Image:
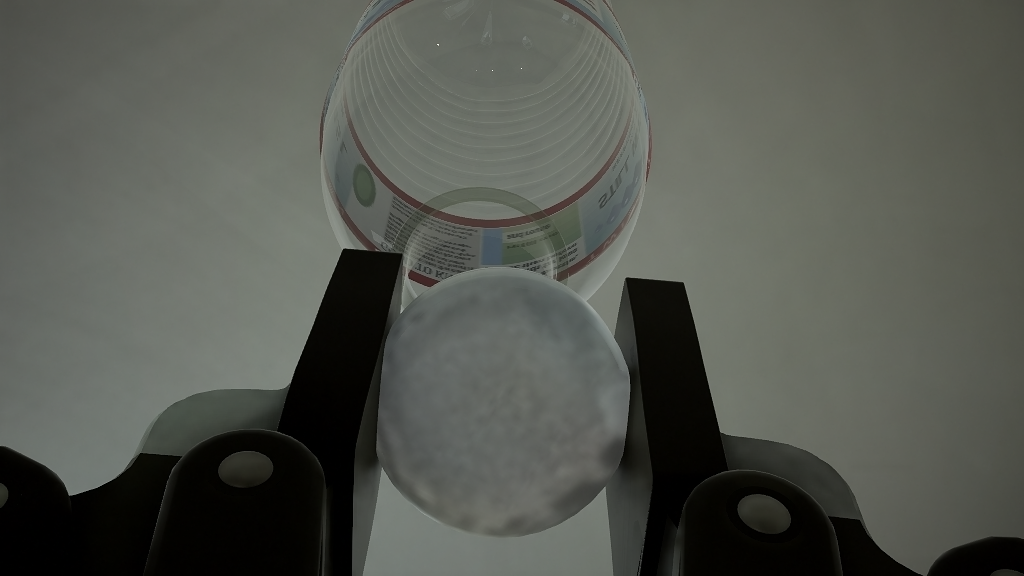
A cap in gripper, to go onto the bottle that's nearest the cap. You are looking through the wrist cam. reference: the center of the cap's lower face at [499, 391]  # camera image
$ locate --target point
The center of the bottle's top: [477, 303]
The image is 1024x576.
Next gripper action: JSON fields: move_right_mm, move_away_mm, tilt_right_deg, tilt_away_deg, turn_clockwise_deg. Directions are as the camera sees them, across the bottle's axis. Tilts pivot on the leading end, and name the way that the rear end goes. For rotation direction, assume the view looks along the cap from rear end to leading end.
{"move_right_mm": -3.2, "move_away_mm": 9.5, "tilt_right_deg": -1, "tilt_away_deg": 24, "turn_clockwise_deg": 0}
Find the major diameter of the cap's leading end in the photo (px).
251 px
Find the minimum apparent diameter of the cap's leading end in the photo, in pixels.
246 px
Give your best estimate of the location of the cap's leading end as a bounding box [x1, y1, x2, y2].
[373, 266, 623, 514]
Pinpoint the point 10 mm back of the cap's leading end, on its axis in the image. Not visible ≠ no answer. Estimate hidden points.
[500, 409]
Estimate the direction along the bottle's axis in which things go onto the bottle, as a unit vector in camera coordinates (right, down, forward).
[0.00, -0.49, 0.87]
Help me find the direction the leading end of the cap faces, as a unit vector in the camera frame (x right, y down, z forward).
[-0.03, -0.09, 1.00]
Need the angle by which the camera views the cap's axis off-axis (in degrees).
11°
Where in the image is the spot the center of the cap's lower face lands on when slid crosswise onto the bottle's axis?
[469, 457]
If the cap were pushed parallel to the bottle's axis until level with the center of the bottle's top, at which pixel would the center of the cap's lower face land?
[501, 246]
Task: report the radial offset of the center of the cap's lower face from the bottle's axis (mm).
10 mm
